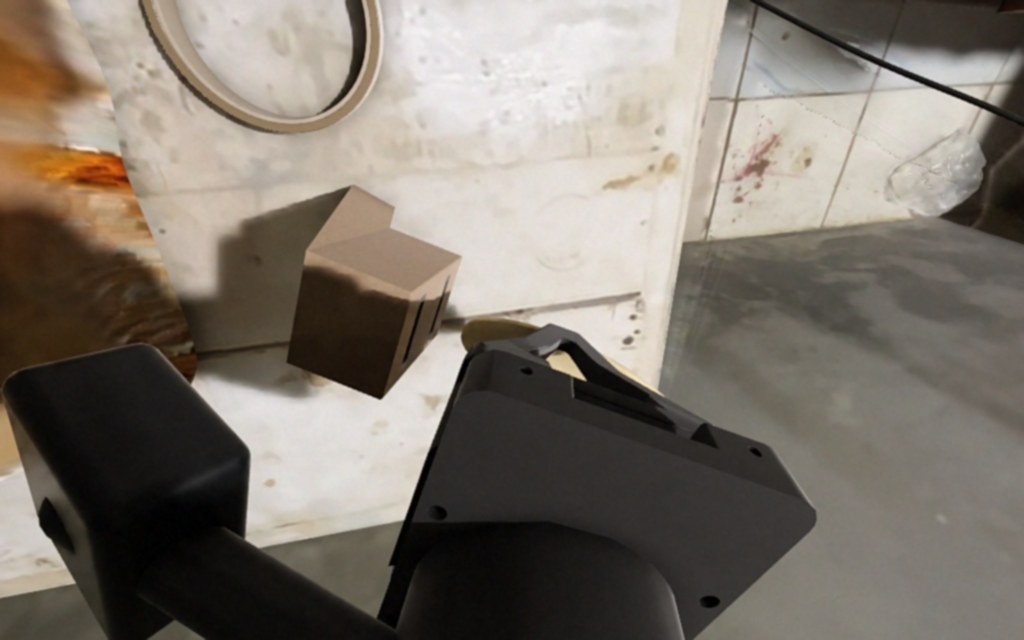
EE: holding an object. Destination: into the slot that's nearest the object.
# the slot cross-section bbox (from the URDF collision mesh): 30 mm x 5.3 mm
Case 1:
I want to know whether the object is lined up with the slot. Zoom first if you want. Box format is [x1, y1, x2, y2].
[360, 220, 520, 380]
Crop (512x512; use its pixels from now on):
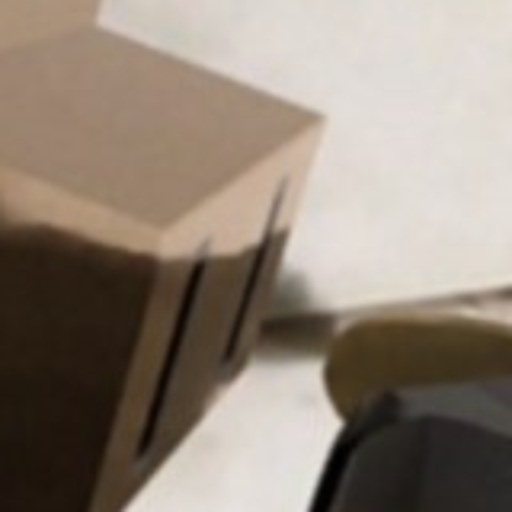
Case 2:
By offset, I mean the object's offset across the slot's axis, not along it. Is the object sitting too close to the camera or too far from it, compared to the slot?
Too far
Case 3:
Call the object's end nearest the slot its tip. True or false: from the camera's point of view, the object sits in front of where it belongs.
False
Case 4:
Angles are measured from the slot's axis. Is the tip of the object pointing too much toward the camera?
No
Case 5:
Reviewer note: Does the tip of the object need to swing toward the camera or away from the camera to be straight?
The tip needs to swing 3° toward the camera.
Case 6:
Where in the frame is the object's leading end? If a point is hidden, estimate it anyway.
(329, 352)
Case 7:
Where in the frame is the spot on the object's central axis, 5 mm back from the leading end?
(363, 367)
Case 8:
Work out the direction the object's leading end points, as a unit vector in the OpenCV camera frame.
[-0.91, -0.41, 0.05]
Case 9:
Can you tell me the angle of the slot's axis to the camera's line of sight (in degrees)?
78
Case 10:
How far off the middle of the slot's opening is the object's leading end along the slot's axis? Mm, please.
18.4 mm
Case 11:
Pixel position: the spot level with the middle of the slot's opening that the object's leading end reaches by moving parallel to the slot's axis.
(203, 302)
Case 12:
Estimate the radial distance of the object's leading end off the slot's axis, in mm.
10.5
